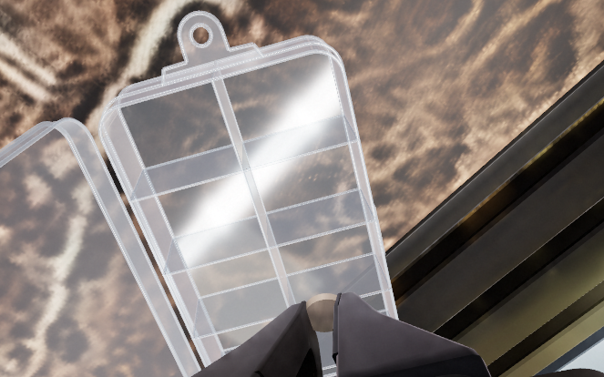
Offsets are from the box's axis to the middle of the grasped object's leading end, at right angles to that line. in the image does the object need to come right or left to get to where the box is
right
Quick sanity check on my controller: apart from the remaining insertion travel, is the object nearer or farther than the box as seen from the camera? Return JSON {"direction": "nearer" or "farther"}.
{"direction": "farther"}
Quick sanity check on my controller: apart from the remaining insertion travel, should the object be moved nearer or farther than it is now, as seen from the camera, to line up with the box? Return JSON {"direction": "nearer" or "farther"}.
{"direction": "nearer"}
